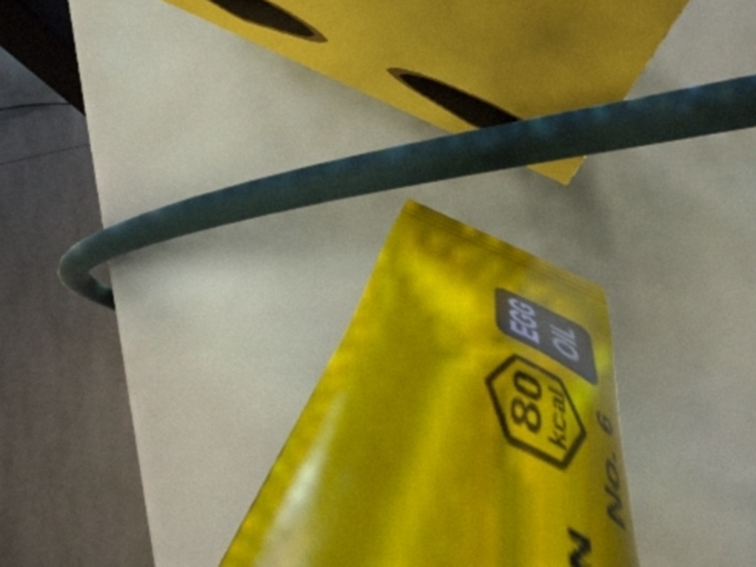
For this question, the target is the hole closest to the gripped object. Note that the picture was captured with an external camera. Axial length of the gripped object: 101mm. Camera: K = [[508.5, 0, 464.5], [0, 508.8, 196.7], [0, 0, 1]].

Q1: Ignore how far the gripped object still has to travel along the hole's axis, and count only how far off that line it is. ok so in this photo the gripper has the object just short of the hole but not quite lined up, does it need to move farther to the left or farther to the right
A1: farther to the left

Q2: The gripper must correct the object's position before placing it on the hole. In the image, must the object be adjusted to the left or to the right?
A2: To the left

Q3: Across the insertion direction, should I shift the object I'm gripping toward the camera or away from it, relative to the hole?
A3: I should shift it toward the camera.

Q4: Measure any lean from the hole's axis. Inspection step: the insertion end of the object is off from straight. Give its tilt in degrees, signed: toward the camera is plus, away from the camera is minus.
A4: -10°

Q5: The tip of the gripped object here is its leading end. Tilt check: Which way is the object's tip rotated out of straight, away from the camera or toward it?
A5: The tip is rotated 10° away from the camera.
